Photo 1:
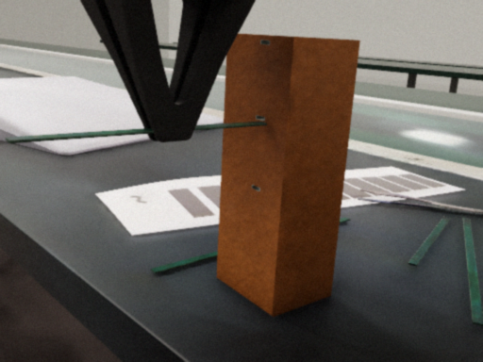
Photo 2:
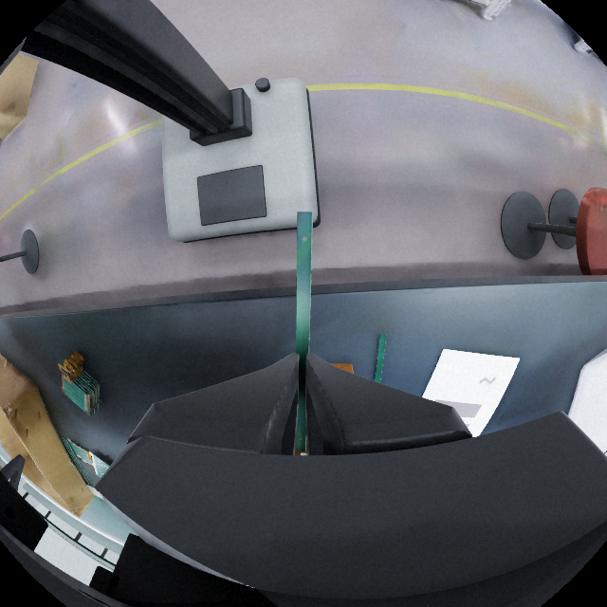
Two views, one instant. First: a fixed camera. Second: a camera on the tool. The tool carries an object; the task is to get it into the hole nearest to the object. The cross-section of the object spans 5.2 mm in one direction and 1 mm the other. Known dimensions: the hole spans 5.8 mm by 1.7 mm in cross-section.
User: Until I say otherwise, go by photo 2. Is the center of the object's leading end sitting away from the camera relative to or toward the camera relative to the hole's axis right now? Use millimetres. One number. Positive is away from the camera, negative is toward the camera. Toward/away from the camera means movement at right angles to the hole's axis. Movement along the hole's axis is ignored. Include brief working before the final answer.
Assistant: Photo 2: leading end at x=300, y=450, hole at x=306, y=454
Photo 1: leading end at x=263, y=123, hole at x=260, y=118
Let g be the gap along the axis, d the offset away from photo 2's camera, and s the offset to the right in photo 2
s ≈ -3.1 mm
In photo 2 it looks 1.9 mm out along the axis: 0.64 g + 0.77 d + 0.01 s = 1.9
In photo 1 it looks 2.4 mm across the axis (down is positive): 0.99 d - 0.14 s = 2.4
Solving: g = 0.6 mm, d = 2.0 mm
=> 2.0
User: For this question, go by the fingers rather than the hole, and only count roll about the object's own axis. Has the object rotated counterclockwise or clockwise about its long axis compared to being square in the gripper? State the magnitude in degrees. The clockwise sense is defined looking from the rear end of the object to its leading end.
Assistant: 6 deg clockwise
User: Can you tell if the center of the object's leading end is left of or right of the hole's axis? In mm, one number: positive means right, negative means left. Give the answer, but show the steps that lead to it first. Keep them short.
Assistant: Leading end at x=300, y=450, hole at x=306, y=454
Gap along the axis ≈ 0.6 mm
Pushed straight in, it lands at x=300, y=451
Its miss has a component of 6.2 px left
Scale that way ≈ 2.02 px/mm
Offset = 6.2 / 2.02 = 3.1 mm
=> -3.1
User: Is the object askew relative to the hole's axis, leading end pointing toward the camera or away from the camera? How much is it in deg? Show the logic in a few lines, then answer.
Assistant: Leading end at x=300, y=450
50 mm back along its center line: x=302, y=368
If it were straight, that would be at x=301, y=368
The difference has a component of 0.4 px toward the camera
At about 1.32 px/mm, that's 0.4 / 1.32 = 0.3 mm
Its rear end leans asin(0.3 / 50) = 0° that way
=> 0 deg
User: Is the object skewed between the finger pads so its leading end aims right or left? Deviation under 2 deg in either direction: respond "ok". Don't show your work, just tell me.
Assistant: ok
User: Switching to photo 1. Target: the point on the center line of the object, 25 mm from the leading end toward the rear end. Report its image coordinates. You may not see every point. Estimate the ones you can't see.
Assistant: x=218, y=126
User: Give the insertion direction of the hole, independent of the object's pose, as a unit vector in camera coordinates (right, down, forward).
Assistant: [0.80, -0.12, 0.59]
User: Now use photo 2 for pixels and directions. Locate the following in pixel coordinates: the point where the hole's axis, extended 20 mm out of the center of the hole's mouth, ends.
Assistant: x=307, y=427
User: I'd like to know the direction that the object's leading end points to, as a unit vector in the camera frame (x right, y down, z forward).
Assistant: [-0.02, 0.95, 0.31]
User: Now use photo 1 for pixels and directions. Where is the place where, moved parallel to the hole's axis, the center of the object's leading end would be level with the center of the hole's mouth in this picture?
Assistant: x=264, y=123
